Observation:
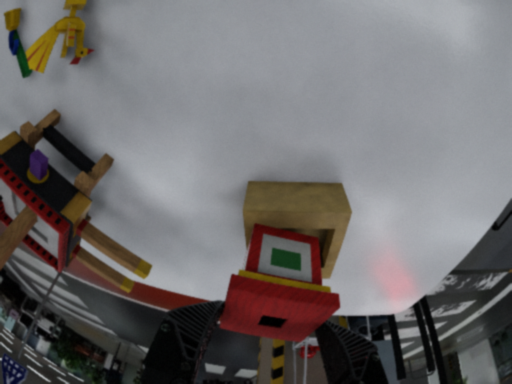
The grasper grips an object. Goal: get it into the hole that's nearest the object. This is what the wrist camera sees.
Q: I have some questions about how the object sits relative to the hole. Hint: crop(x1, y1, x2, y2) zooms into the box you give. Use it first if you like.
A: crop(200, 210, 370, 380)
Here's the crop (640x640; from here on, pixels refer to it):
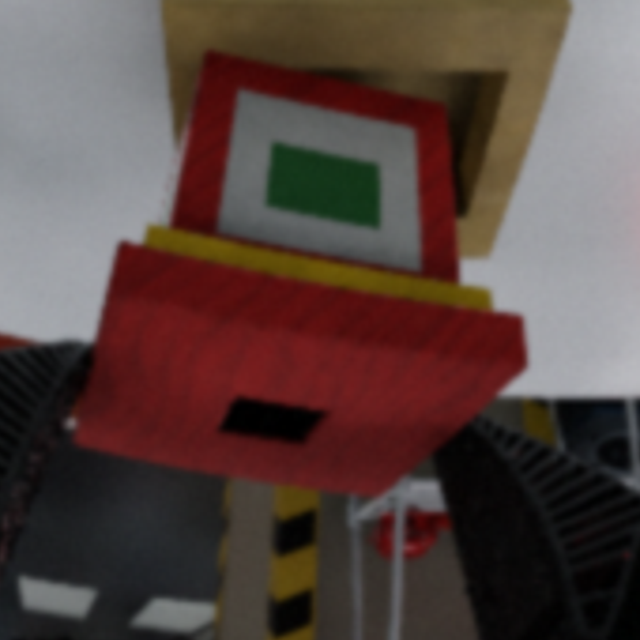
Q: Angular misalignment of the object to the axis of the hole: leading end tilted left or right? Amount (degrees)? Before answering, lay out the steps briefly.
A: Leading end at (295, 154)
50 mm back along its center line: (279, 341)
If it were straight, that would be at (290, 346)
The difference has a component of 10.2 px left
At about 5.07 px/mm, that's 10.2 / 5.07 = 2.0 mm
Its rear end leans asin(2.0 / 50) = 2° that way, so its leading end points right
=> 2° right
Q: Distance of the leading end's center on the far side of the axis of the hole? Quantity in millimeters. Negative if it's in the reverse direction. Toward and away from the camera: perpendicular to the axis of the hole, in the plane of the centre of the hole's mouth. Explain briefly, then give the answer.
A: Leading end at (295, 154), hole at (371, 151)
Gap along the axis ≈ 2.3 mm
Pushed straight in, it lands at (296, 147)
Its miss has a component of 6.4 px to the near side
Scale that way ≈ 2.64 px/mm
Offset = 6.4 / 2.64 = 2.4 mm
=> -2.4
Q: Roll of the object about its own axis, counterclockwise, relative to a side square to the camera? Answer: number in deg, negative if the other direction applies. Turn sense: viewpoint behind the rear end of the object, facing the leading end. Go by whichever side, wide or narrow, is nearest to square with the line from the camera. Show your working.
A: Across its leading end, its midline runs from (183, 129) to (404, 177)
Square to the camera, that would run from (181, 145) to (410, 161)
So it's rolled about 13° clockwise
=> -13
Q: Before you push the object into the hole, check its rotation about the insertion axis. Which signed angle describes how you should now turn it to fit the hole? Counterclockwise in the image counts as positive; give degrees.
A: +14°
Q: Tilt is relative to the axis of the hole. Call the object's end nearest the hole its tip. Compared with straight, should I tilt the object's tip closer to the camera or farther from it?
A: Closer to the camera.
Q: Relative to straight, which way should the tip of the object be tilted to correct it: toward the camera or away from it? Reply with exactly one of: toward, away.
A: toward
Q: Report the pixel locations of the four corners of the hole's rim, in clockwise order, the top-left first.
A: (253, 66), (509, 70), (466, 217), (253, 215)
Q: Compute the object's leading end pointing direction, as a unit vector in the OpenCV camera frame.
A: [0.13, -0.56, 0.82]
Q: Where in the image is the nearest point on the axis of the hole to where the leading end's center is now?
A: (372, 159)
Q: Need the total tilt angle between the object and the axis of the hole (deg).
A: 3
